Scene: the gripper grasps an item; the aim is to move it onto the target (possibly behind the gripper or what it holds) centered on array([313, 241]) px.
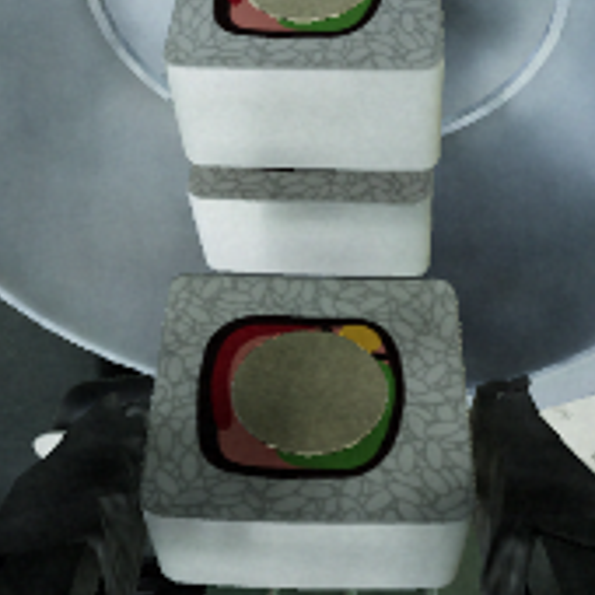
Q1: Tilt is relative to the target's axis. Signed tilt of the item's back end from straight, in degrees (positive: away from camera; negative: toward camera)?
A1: -8°
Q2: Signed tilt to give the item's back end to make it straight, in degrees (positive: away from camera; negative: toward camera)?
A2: +8°
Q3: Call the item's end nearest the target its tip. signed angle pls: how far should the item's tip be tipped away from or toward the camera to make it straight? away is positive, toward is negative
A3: -8°
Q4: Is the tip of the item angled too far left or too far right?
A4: Too far left
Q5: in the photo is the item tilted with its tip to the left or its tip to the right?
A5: left
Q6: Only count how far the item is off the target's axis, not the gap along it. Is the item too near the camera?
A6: Yes
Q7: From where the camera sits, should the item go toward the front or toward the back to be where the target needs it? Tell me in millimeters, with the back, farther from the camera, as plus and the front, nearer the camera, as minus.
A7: +15.8 mm
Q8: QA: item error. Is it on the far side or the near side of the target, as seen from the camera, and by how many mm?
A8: Near side, 15.8 mm
